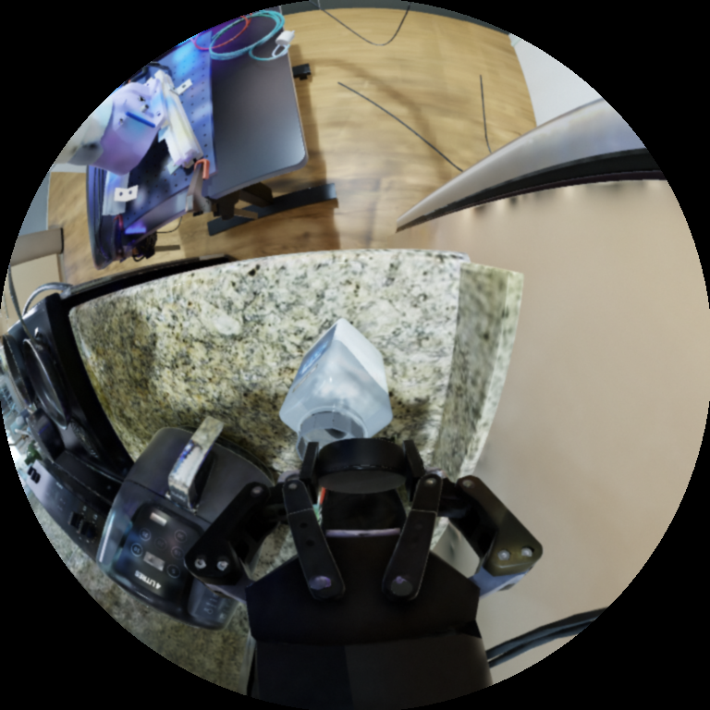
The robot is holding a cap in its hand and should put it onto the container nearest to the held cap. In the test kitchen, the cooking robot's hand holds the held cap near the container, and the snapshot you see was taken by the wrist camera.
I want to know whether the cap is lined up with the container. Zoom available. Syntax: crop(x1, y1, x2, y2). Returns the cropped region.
crop(250, 320, 470, 540)
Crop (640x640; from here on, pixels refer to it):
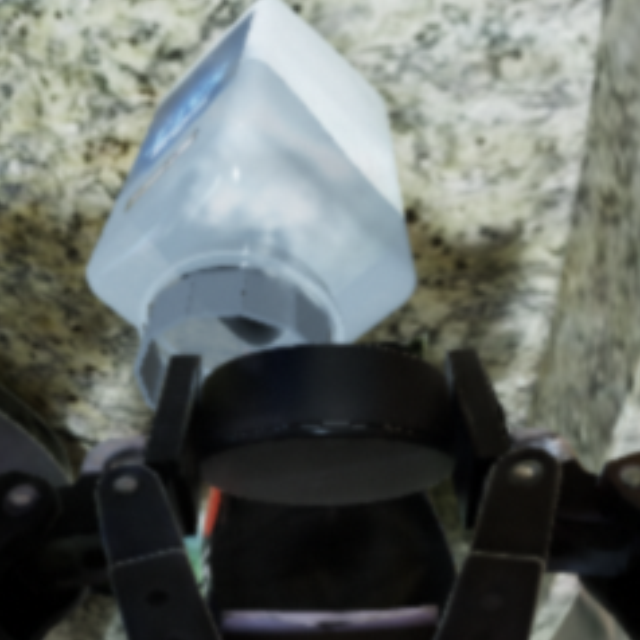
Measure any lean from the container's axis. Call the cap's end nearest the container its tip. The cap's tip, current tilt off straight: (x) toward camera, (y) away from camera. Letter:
x
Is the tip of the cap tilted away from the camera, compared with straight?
No
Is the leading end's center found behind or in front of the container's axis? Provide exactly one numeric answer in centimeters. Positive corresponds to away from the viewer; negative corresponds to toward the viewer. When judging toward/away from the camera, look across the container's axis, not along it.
-1.2
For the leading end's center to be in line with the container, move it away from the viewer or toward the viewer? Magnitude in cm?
away, 1.2 cm
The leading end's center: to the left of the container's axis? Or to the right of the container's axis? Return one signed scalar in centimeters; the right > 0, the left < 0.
+2.1
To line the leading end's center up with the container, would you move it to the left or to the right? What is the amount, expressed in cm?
left, 2.1 cm
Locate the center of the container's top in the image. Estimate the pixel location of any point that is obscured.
(233, 385)
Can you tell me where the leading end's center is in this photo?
(325, 396)
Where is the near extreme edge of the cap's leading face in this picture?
(339, 341)
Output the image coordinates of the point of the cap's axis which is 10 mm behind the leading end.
(326, 437)
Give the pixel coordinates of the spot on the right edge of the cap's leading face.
(447, 394)
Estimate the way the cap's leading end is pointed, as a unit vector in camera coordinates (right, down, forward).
[0.00, -0.70, 0.72]
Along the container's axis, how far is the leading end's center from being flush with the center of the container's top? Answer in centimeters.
1.2 cm
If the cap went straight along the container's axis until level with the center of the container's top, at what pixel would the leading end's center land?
(325, 358)
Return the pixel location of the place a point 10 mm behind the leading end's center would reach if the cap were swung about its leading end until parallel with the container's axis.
(325, 430)
